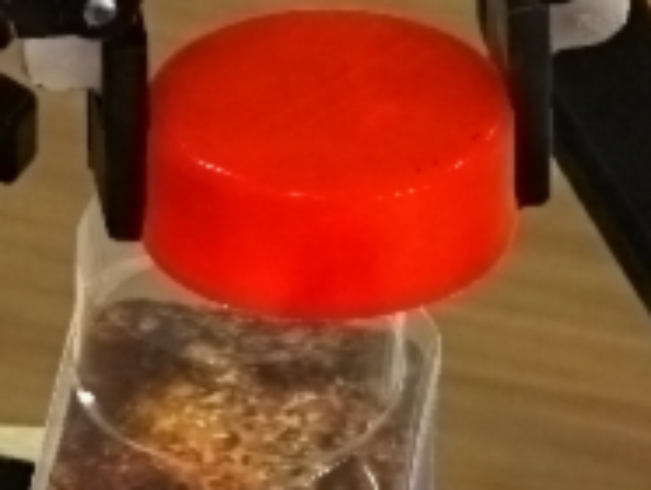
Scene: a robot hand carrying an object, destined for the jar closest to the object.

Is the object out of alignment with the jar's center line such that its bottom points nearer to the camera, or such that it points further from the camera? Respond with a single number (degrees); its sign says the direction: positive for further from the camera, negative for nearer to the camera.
-11

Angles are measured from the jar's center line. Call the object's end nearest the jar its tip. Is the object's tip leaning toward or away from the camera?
It's leaning toward the camera.

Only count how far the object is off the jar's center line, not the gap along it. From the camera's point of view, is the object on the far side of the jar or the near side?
The near side

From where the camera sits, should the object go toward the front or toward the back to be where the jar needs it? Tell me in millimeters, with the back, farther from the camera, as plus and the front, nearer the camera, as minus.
+4 mm

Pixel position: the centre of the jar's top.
[242, 248]

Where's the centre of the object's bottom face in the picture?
[326, 221]

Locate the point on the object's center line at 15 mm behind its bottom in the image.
[326, 136]

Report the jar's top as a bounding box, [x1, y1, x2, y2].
[77, 135, 407, 363]

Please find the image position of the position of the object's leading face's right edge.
[516, 222]

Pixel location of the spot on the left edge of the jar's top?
[74, 241]

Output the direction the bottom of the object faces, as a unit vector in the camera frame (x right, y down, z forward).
[0.02, 0.86, 0.51]

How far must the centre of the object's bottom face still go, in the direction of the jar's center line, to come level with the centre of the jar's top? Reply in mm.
10 mm

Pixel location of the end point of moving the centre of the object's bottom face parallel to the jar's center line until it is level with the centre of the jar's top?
[324, 270]
